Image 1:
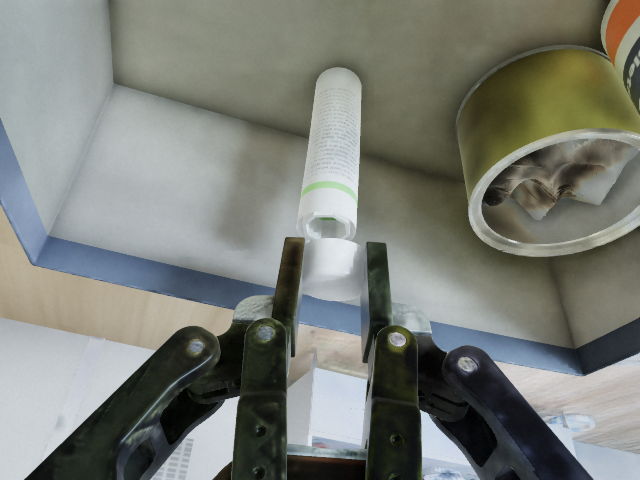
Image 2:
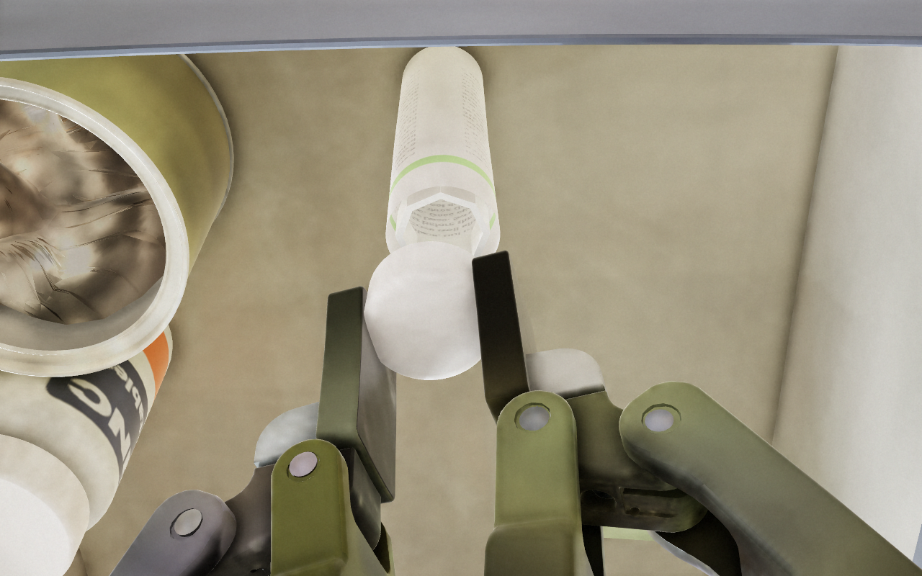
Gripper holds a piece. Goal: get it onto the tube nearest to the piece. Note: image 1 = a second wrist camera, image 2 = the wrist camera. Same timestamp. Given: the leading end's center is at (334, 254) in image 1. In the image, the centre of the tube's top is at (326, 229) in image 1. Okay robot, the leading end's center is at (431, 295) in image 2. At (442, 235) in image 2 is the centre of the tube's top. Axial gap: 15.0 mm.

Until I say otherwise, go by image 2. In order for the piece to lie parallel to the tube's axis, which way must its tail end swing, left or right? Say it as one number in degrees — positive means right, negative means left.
+1.1

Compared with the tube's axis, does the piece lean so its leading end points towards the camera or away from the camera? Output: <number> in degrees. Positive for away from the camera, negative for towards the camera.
+5.4

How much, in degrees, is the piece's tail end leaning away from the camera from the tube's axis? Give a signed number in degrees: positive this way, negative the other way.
-5.4

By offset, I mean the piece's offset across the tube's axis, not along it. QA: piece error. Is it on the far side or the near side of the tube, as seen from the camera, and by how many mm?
Far side, 6 mm

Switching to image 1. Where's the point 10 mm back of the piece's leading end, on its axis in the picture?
(332, 278)

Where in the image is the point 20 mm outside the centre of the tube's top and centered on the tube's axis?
(322, 271)

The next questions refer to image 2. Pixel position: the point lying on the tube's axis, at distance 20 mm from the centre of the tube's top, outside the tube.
(442, 285)

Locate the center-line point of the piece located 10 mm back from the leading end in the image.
(429, 319)

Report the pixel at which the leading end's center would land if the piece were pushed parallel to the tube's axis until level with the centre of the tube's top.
(432, 258)

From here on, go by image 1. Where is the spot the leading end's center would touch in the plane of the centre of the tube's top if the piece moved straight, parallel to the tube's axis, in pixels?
(336, 223)
